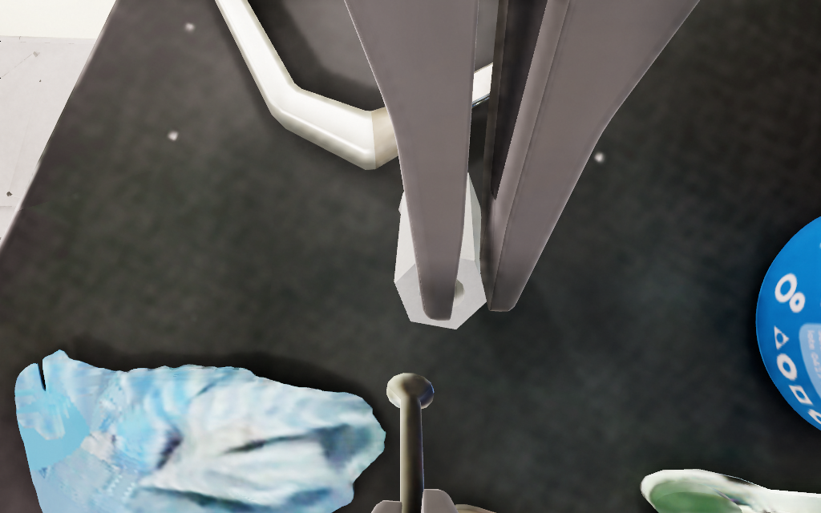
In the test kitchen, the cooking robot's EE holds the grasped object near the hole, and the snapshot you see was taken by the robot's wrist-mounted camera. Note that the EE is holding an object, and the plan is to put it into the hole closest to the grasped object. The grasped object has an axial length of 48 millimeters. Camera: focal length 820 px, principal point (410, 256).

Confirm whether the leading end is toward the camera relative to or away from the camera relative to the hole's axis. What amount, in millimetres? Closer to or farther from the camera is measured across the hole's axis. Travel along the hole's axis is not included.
Away, 2 mm
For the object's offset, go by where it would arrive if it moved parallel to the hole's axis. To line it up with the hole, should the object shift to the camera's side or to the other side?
the camera's side
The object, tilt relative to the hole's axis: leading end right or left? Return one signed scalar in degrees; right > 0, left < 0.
-0.6
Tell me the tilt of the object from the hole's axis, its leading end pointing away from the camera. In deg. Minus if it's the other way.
0.8
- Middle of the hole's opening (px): (441, 291)
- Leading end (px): (410, 388)
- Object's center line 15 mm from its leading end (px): (408, 448)
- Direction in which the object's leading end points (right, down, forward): [0.02, -0.47, 0.88]
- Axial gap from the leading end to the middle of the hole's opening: 28 mm
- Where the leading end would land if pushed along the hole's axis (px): (415, 301)
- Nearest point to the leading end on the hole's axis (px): (441, 378)
